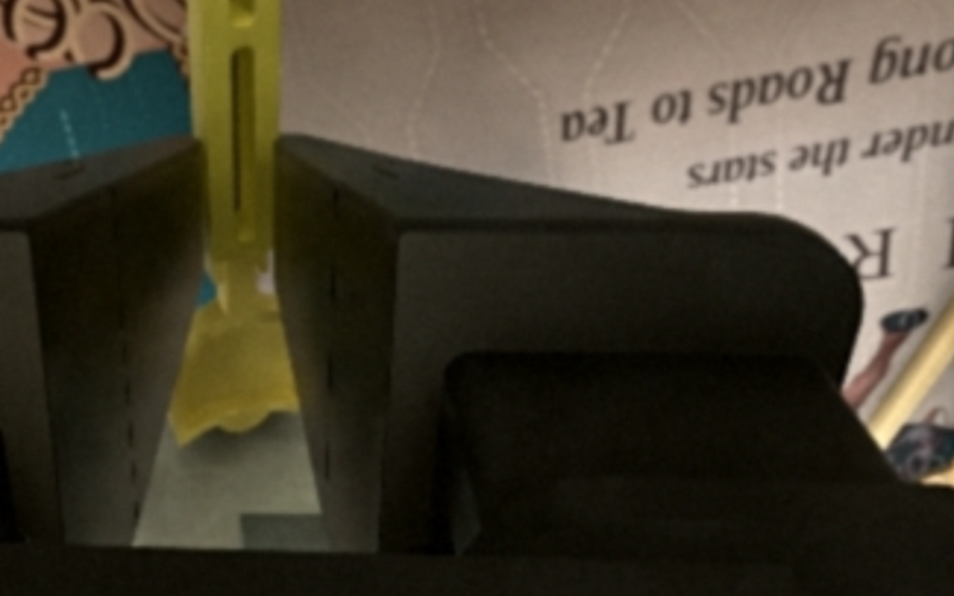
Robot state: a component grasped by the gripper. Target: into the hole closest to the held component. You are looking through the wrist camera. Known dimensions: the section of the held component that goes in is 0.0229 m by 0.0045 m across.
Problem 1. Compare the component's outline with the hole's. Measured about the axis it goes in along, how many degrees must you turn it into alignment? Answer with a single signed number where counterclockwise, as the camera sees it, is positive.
-23 degrees
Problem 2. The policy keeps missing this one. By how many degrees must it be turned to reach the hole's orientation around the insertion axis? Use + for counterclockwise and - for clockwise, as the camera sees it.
-23°
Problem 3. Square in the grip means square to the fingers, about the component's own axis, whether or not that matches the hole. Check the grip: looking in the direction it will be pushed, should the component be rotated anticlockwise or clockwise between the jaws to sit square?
It should be rotated clockwise between the jaws.
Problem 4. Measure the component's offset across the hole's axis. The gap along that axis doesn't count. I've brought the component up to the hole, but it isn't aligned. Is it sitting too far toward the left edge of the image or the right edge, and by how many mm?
The left edge, 10.9 mm
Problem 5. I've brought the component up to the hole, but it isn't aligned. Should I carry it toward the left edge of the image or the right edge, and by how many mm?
The right edge, 10.9 mm
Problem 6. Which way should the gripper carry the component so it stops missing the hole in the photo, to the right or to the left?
It should carry it to the right.
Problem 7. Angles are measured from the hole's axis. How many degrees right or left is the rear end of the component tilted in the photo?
4° right.
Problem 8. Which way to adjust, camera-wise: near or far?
Near.
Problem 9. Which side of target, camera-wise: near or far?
Far.
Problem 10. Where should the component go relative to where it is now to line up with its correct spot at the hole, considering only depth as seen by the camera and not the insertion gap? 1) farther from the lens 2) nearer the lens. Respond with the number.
2
